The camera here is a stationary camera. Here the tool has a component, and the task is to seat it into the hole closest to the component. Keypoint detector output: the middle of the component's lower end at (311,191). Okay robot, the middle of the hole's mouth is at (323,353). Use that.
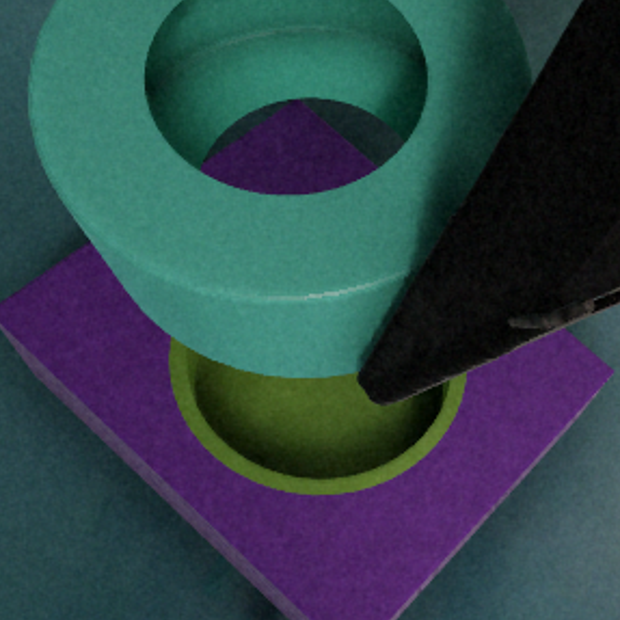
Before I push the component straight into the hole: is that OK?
Not yet. Tilt the component's rear end 6 degrees right and 4 degrees away from the camera, pivoting on its bottom. Move the component 1.9 mm right and 6.9 mm away from the camera. Then push it straight in.
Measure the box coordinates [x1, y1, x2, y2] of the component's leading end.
[102, 29, 509, 380]
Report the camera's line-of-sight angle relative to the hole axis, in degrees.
25 degrees
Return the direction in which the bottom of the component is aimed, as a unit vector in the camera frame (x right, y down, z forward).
[-0.11, 0.31, 0.94]
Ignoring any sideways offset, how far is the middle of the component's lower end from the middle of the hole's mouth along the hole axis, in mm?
56.3 mm
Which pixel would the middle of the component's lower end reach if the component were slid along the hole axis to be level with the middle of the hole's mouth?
(311,391)
